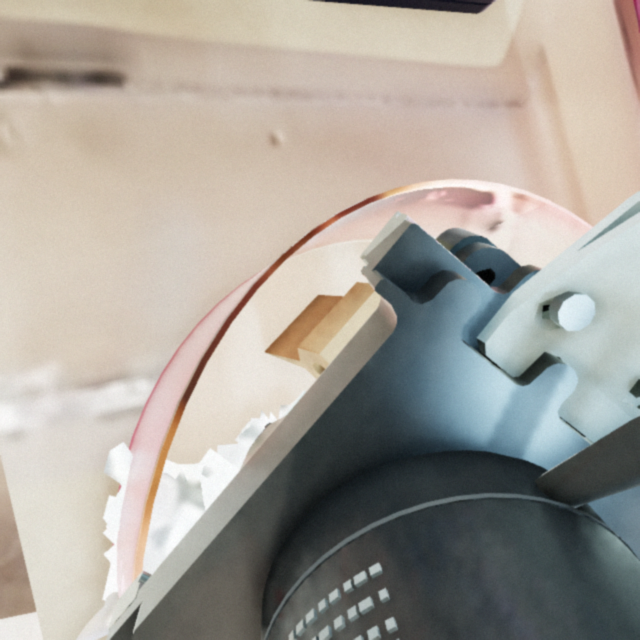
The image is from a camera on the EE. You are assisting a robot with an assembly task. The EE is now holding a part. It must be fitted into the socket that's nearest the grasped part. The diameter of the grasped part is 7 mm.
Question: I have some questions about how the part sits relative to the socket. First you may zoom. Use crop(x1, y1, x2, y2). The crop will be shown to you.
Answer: crop(270, 330, 370, 430)
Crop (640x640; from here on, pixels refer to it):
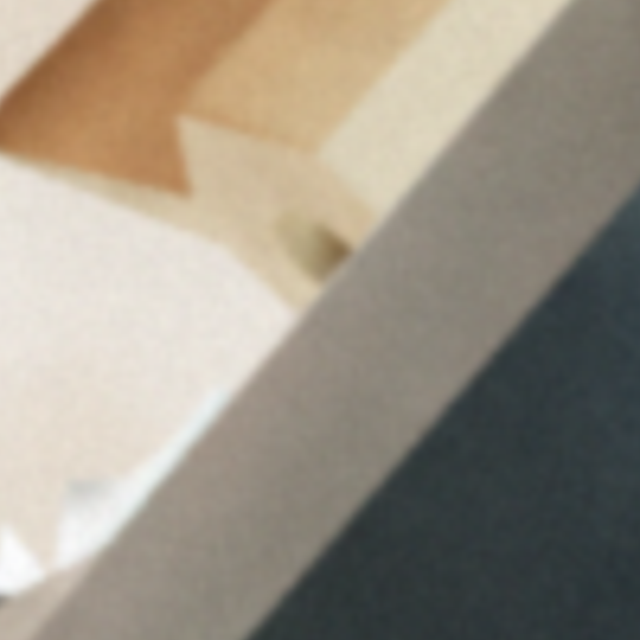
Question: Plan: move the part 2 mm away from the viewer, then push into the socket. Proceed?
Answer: Not yet. Tilt the part's back end 10 degrees to the left, pivoting on its leading end. Then make that move, and push it straight in.
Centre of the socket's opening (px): (330, 264)
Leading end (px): (226, 394)
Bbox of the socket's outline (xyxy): [271, 210, 390, 316]
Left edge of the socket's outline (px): (273, 214)
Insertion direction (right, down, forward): [0.62, -0.67, 0.41]
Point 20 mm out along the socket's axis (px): (127, 500)
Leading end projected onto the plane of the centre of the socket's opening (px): (341, 260)
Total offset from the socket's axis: 2 mm
